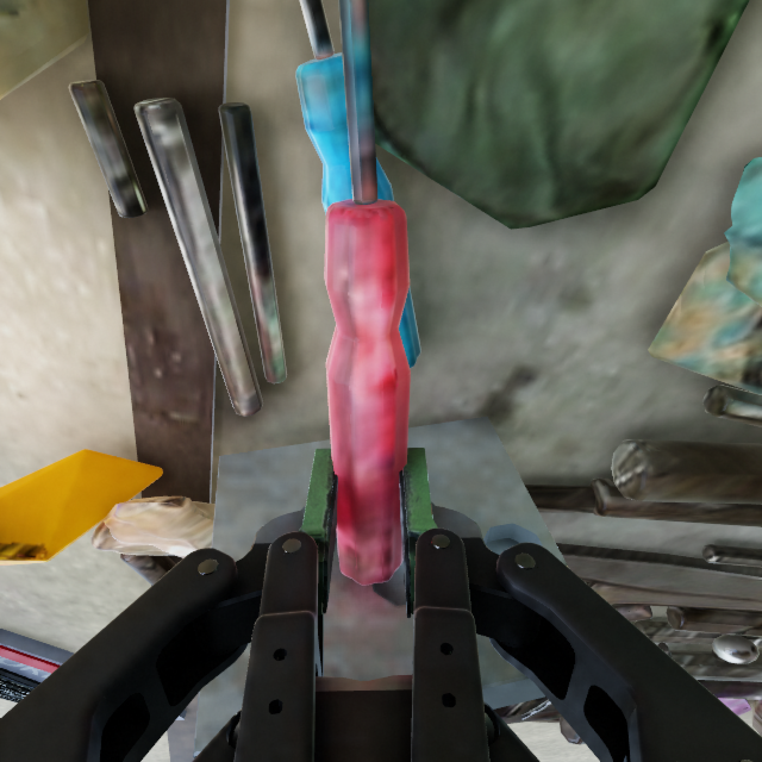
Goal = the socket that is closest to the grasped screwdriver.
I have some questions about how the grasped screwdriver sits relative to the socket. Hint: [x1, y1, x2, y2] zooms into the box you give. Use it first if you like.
[210, 390, 490, 670]
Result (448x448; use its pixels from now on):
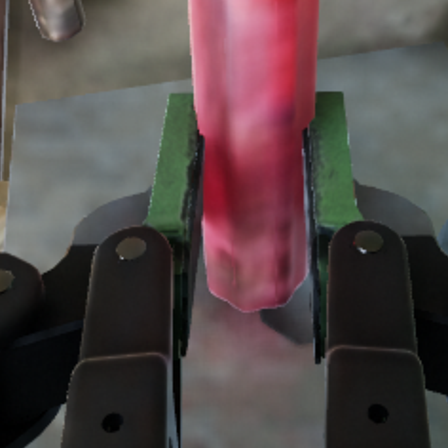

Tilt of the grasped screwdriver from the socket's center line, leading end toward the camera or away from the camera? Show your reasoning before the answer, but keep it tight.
If it were straight, the grasped screwdriver would be seen about 30° from end-on
It's seen about 39° from end-on
Its back end leans 39 - 30 = 9° away from the camera, so its leading end points toward the camera
Answer: Toward

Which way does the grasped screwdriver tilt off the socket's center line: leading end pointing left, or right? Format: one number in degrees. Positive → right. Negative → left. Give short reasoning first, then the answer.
Leading end at (256, 272)
50 mm back along its center line: (251, 100)
If it were straight, that would be at (249, 127)
The difference has a component of 1.5 px right
At about 5.25 px/mm, that's 1.5 / 5.25 = 0.3 mm
Its back end leans asin(0.3 / 50) = 0° that way
Answer: 0

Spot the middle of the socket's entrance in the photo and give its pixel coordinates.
(307, 291)

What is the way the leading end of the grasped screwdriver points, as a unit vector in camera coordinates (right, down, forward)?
[0.01, 0.86, 0.51]

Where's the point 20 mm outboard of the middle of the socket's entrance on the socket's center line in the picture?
(308, 243)

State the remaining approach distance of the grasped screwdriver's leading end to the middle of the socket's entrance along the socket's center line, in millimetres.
7.8 mm

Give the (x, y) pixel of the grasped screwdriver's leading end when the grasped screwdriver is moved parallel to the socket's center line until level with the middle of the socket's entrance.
(257, 291)
